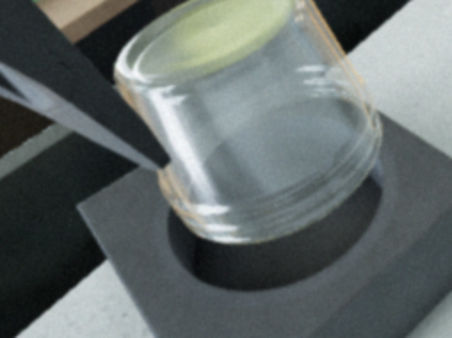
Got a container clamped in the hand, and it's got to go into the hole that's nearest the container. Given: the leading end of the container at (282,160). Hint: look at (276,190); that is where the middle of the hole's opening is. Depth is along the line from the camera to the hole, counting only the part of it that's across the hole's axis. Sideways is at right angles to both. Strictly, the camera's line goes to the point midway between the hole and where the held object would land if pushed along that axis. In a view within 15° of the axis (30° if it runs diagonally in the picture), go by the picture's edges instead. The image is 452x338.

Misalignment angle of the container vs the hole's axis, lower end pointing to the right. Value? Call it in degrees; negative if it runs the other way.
+6

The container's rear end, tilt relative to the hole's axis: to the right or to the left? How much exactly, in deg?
6° left

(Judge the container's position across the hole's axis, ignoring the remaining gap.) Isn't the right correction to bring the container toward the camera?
Yes

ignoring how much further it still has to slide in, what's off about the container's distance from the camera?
it's too far

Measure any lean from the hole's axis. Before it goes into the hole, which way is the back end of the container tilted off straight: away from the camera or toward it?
The back end is tilted 8° away from the camera.

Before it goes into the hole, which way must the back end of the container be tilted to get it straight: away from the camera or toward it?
The back end must be tilted 8° toward the camera.
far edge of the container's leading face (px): (263,111)
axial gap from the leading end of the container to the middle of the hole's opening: 8 mm
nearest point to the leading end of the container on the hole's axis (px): (270,176)
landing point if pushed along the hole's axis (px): (287,173)
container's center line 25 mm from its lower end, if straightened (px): (265,114)
